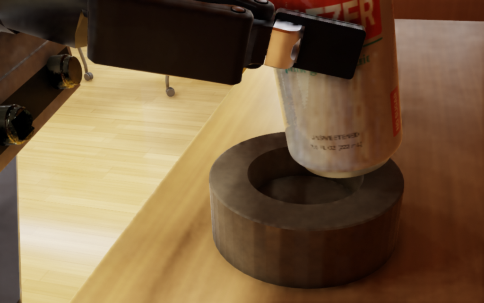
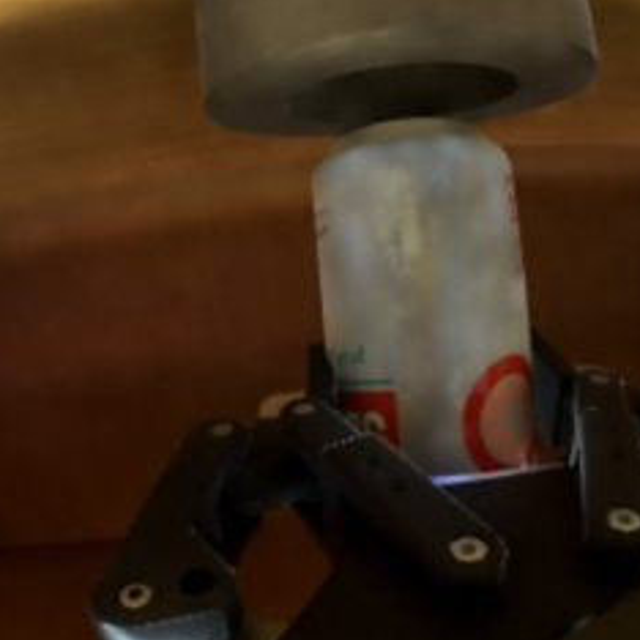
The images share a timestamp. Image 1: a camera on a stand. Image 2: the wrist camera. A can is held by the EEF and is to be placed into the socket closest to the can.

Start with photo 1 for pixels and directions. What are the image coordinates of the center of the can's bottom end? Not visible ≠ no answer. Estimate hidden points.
[346, 154]

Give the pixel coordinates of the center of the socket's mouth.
[304, 172]

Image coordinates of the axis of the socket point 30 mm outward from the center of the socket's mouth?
[306, 120]

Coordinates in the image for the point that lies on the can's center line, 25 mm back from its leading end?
[340, 111]

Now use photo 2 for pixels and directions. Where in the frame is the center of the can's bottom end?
[407, 146]

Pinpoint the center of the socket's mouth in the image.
[403, 97]

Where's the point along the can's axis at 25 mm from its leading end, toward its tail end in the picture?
[417, 228]

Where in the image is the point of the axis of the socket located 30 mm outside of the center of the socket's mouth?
[416, 210]

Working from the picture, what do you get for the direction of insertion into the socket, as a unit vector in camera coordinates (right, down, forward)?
[-0.11, -0.98, -0.19]

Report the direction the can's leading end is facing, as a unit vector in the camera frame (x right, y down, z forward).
[-0.09, -1.00, -0.01]

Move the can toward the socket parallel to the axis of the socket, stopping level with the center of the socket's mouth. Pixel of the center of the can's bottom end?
[403, 114]

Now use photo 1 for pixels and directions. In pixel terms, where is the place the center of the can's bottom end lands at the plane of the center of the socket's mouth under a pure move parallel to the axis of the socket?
[344, 170]

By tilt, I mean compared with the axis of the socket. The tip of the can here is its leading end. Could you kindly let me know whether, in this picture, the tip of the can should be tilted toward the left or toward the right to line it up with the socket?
The tip should be tilted toward the left.

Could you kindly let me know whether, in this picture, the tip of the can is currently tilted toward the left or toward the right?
The tip is tilted toward the right.

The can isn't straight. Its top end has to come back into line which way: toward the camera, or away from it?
away

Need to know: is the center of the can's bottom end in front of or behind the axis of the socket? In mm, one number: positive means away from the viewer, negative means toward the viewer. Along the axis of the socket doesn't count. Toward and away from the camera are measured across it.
4

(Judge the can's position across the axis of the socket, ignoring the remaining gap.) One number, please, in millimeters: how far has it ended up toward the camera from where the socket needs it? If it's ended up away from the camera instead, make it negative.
-4 mm

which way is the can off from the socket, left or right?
right

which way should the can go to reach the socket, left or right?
left
